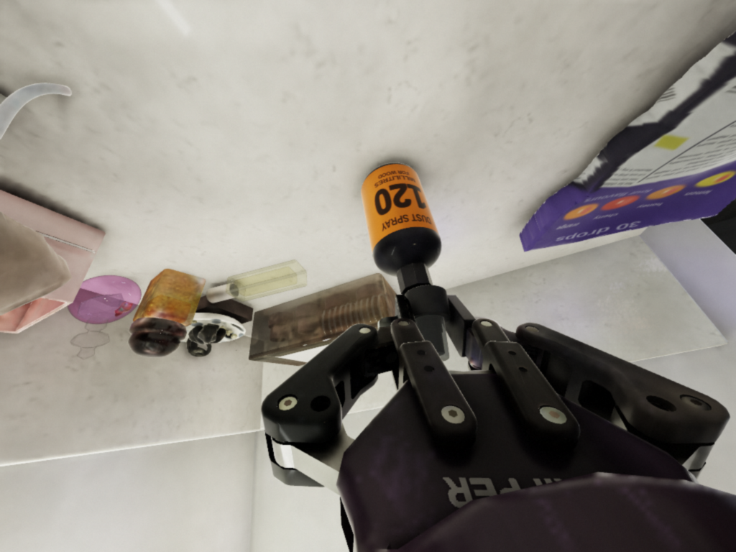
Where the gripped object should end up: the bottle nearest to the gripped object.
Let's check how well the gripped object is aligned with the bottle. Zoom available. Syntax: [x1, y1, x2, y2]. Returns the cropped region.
[360, 260, 470, 370]
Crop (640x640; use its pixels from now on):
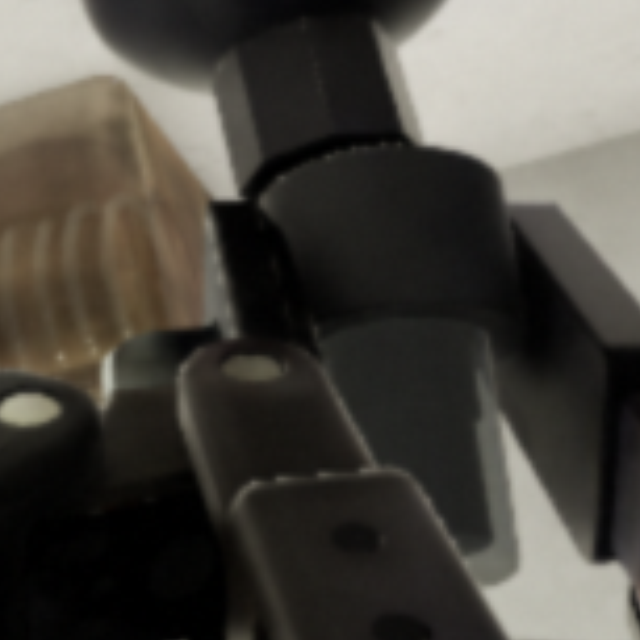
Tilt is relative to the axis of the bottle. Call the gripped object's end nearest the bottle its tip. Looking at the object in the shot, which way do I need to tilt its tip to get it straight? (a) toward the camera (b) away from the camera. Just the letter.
a
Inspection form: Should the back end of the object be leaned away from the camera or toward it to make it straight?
The back end should be leaned 3° away from the camera.
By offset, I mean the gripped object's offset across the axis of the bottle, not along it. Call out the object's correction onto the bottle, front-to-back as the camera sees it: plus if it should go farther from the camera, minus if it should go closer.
-2 mm
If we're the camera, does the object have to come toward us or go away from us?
toward us
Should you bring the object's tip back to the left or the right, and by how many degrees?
The left, 7°
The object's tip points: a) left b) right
b
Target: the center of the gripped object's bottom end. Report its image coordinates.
(377, 197)
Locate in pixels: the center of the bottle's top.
(331, 175)
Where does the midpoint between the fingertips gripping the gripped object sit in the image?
(370, 281)
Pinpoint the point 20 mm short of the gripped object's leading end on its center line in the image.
(403, 375)
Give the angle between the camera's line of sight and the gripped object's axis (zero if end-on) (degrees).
65
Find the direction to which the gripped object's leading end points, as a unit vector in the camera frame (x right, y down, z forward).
[-0.02, -0.87, 0.50]
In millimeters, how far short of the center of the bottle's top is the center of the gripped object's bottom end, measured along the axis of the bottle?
3 mm
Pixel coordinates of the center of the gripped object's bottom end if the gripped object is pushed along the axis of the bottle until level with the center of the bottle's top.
(370, 172)
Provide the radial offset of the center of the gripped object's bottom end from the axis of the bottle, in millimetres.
4
